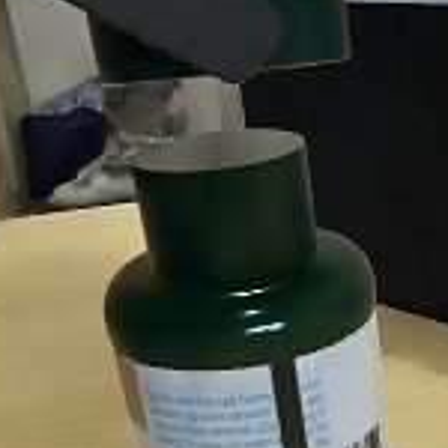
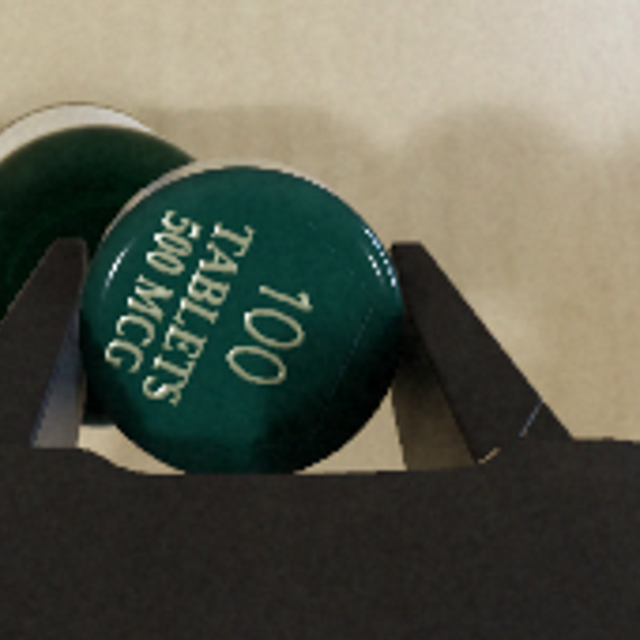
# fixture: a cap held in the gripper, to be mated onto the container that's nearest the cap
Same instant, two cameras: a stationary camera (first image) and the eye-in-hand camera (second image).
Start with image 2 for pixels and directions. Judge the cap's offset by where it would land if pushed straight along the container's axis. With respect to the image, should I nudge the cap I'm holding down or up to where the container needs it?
down

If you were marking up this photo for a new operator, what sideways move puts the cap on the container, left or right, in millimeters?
Left, 15.3 mm

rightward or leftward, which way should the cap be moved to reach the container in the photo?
leftward

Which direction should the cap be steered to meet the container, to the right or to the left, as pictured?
It should be steered to the left.

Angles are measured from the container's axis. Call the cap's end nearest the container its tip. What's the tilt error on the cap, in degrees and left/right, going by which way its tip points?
7.9° right
